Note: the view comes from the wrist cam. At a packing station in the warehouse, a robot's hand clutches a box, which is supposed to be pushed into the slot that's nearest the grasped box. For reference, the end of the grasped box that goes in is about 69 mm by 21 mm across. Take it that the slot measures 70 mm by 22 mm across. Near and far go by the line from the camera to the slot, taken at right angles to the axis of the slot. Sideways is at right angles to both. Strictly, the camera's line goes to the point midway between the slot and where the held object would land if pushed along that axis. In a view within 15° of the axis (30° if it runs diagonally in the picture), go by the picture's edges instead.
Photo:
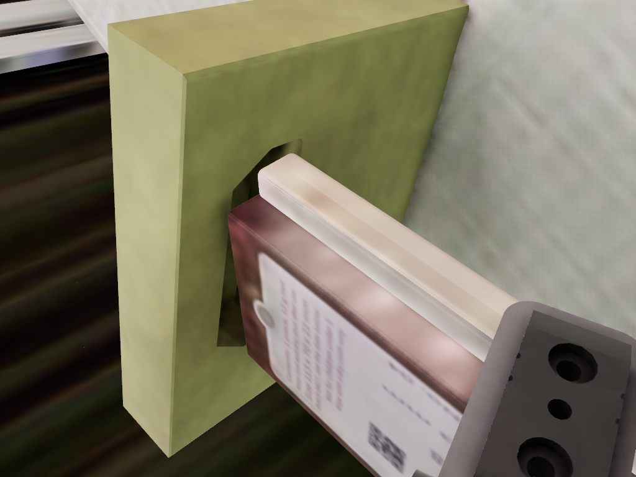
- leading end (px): [268, 270]
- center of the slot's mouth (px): [255, 260]
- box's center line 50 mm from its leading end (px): [414, 390]
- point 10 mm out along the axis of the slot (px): [281, 281]
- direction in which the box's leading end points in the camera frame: [-0.69, -0.50, 0.53]
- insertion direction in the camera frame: [-0.71, -0.53, 0.46]
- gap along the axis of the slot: 5.2 mm
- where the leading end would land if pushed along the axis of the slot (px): [255, 259]
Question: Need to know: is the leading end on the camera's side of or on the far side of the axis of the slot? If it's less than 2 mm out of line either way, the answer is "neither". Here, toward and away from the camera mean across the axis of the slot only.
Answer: neither
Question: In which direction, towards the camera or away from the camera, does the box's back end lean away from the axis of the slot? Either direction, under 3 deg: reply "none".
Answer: towards
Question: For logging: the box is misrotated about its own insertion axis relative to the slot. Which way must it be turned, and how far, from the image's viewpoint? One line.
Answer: clockwise 11 degrees
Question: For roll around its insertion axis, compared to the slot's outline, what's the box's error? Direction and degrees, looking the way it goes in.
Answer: Counterclockwise 11°
